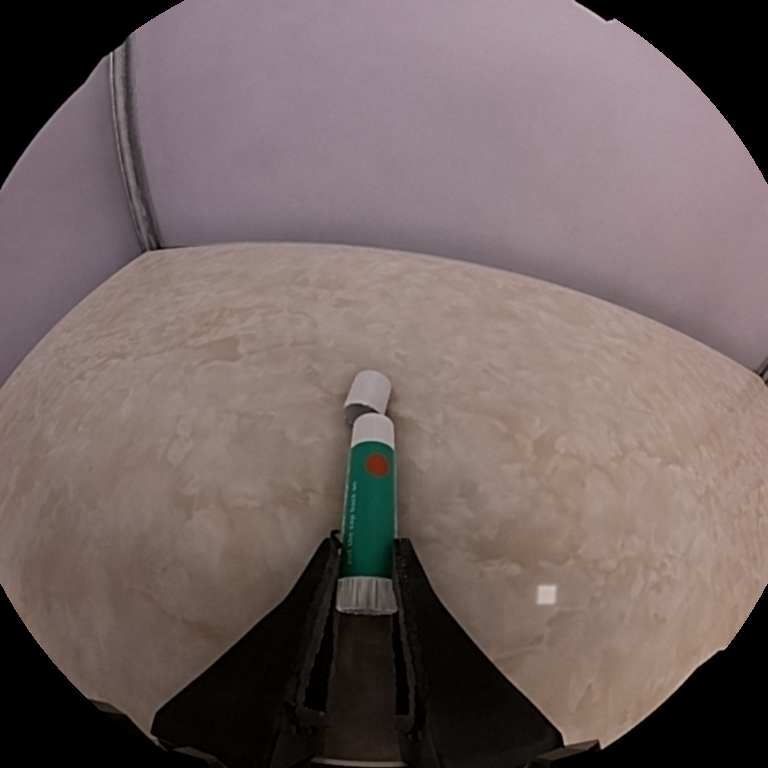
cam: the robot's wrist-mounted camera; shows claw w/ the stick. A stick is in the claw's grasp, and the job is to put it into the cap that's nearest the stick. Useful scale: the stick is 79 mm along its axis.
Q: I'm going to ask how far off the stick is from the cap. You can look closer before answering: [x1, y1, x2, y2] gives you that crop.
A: [250, 360, 480, 590]
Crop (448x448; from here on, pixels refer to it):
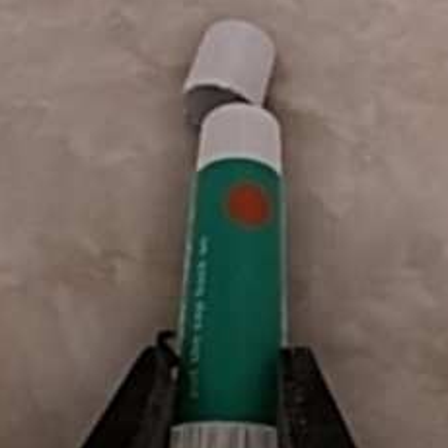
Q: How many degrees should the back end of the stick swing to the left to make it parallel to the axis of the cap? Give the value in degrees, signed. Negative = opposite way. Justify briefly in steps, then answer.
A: Leading end at (240, 129)
50 mm back along its center line: (232, 333)
If it were straight, that would be at (178, 335)
The difference has a component of 48.2 px to the right
At about 5.42 px/mm, that's 48.2 / 5.42 = 8.9 mm
Its back end leans asin(8.9 / 50) = 10° that way, so its leading end points to the left
Answer: 10
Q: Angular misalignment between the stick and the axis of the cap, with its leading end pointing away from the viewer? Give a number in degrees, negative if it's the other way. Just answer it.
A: 9
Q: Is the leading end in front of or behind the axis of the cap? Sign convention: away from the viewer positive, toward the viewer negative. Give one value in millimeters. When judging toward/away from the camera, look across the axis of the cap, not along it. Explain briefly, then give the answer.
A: Leading end at (240, 129), cap at (218, 109)
Gap along the axis ≈ 5.4 mm
Pushed straight in, it lands at (246, 111)
Its miss has a component of 7.0 px toward the viewer
Scale that way ≈ 2.4 px/mm
Offset = 7.0 / 2.4 = 2.9 mm
Answer: -2.9
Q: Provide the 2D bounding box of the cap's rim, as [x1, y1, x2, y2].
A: [182, 84, 255, 132]
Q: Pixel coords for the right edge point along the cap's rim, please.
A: (254, 121)
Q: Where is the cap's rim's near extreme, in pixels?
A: (224, 87)
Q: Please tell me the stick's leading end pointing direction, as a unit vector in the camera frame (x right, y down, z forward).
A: [0.01, -0.64, 0.77]
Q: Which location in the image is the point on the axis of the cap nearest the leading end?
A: (212, 127)
